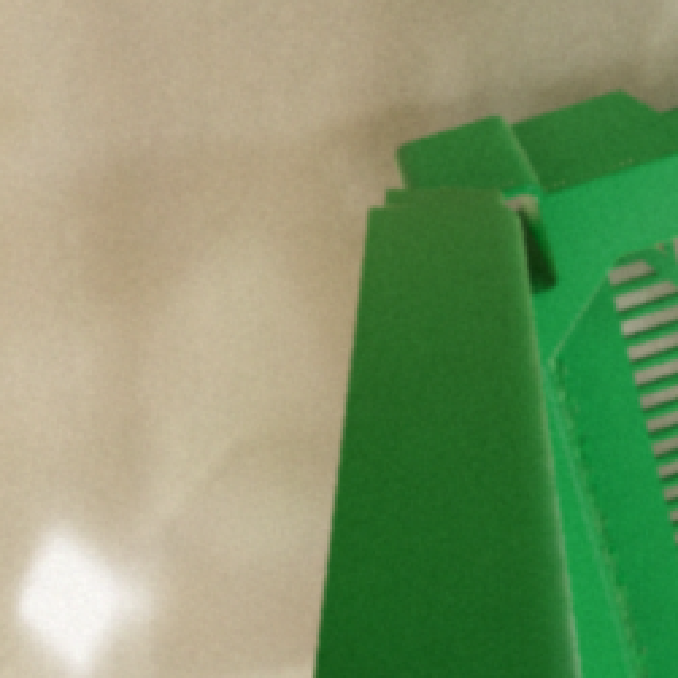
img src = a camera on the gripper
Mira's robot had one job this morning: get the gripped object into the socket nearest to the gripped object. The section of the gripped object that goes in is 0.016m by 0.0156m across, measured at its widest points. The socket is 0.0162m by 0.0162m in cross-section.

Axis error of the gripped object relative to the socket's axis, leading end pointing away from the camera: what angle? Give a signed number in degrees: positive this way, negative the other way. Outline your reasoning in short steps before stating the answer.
Leading end at [446, 243]
50 mm back along its center line: [447, 422]
If it were straight, that would be at [520, 455]
The difference has a component of 52.6 px toward the camera
At about 7.83 px/mm, that's 52.6 / 7.83 = 6.7 mm
Its rear end leans asin(6.7 / 50) = 8° that way, so its leading end points away from the camera
Final answer: +8
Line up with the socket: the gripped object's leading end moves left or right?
right
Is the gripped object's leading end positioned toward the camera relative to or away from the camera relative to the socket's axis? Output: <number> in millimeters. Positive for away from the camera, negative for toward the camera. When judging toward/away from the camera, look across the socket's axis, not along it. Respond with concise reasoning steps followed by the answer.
Leading end at [446, 243], socket at [493, 257]
Gap along the axis ≈ 11.7 mm
Pushed straight in, it lands at [432, 205]
Its miss has a component of 69.8 px toward the camera
Scale that way ≈ 6.23 px/mm
Offset = 69.8 / 6.23 = 11.2 mm
Final answer: -11.2
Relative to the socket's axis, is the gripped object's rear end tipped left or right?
left
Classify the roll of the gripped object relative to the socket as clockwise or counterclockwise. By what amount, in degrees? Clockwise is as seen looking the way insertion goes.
clockwise, 15°
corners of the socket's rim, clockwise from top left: [424, 226], [534, 191], [560, 286], [454, 320]
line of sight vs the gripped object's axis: 22°
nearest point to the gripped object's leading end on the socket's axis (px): [509, 296]
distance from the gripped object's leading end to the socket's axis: 12.5 mm
